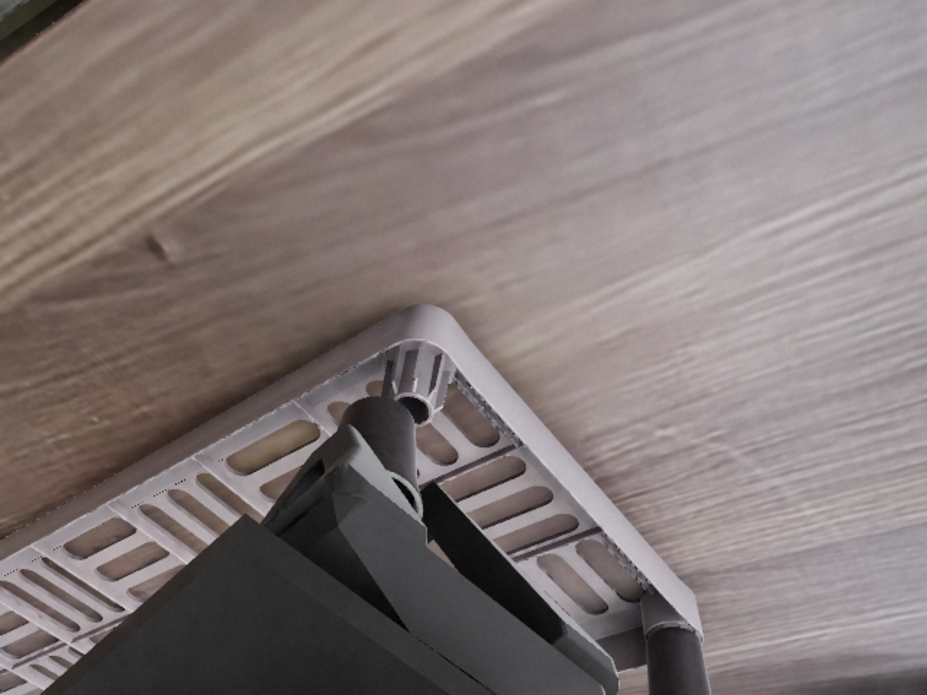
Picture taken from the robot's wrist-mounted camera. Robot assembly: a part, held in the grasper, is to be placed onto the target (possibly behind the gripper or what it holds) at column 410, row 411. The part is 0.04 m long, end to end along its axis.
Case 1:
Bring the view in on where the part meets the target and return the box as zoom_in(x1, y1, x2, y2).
zoom_in(290, 310, 470, 490)
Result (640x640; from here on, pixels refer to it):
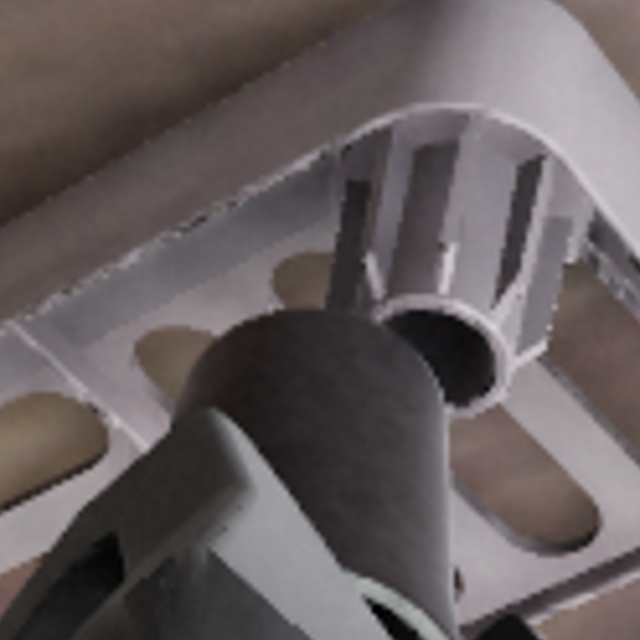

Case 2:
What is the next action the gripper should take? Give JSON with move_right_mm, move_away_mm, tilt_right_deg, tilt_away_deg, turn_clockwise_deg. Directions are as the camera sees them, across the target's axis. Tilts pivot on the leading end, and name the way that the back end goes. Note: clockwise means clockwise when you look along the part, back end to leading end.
{"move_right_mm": 8.5, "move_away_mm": -4.2, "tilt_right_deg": -5, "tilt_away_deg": 12, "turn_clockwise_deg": 0}
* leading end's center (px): (313, 414)
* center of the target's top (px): (428, 363)
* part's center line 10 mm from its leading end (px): (305, 481)
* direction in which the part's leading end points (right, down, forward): [-0.04, -0.46, 0.89]
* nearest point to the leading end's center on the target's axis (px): (420, 402)
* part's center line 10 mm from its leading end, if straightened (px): (290, 499)
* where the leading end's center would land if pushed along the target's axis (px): (323, 374)
